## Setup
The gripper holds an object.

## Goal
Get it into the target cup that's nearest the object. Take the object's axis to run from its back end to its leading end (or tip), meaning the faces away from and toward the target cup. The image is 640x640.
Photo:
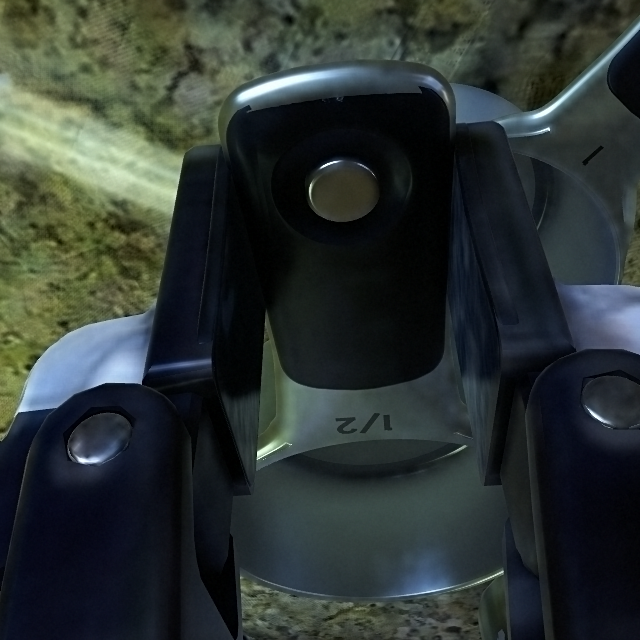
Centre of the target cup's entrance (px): (447,299)
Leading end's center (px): (370,400)
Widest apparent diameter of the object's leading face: 279 px
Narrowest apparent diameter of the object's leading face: 168 px
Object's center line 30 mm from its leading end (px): (379,515)
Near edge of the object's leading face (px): (346,306)
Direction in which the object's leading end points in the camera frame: [-0.02, -0.73, 0.68]
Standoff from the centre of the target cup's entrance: 22.9 mm
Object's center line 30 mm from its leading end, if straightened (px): (380,506)
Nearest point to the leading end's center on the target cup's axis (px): (462,363)
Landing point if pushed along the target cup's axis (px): (363,335)
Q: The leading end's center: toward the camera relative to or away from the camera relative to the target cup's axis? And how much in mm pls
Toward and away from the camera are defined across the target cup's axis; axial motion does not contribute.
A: Away, 7.5 mm
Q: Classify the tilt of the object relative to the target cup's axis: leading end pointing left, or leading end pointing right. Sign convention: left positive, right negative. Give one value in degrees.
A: -1
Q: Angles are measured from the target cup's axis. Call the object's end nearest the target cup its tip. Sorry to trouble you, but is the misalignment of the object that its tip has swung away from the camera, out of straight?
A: No
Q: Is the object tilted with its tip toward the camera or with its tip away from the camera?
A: It's tilted 6° with its tip toward the camera.
